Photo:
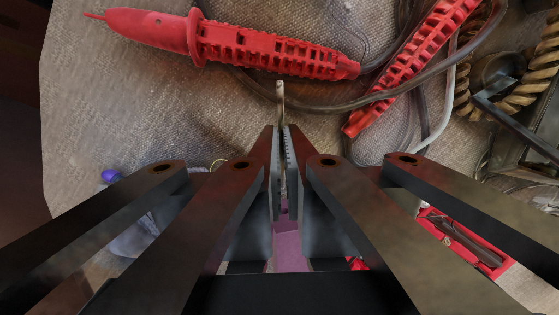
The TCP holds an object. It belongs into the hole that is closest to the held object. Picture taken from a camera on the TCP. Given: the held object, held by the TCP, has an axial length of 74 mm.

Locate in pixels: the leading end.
[282, 191]
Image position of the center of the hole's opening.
[283, 211]
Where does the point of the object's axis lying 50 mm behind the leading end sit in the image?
[281, 125]
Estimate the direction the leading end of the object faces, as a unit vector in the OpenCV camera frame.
[0.03, 0.85, 0.52]
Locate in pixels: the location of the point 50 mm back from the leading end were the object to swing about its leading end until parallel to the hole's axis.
[280, 120]
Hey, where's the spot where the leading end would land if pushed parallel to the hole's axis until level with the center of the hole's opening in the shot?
[283, 216]
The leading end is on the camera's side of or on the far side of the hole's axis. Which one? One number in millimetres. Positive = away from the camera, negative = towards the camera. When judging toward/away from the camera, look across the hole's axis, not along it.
-8.2
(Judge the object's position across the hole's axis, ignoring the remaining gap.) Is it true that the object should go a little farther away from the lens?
Yes
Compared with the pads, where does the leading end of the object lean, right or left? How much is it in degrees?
0°
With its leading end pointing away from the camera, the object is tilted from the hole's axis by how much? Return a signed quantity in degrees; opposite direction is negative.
18
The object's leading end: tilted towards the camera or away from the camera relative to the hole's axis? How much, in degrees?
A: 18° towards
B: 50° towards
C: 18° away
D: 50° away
C
